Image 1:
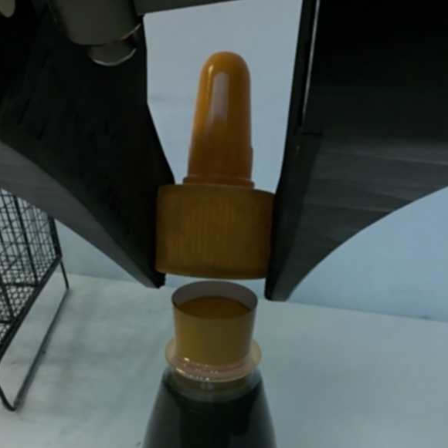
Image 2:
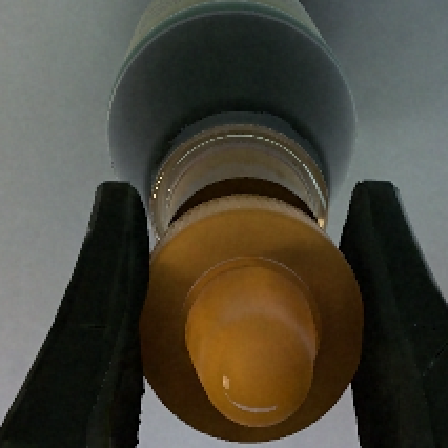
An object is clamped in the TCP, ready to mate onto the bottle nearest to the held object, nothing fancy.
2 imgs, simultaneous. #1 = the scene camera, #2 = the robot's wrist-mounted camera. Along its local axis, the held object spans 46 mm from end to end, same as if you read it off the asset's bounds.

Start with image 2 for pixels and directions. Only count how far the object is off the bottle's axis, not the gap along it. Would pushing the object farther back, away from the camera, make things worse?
Yes
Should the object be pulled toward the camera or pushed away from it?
pulled
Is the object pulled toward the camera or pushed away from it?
pushed
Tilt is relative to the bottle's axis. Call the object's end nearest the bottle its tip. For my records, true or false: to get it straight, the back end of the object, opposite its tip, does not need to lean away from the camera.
False
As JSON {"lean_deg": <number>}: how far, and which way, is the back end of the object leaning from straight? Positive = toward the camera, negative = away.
{"lean_deg": 16}
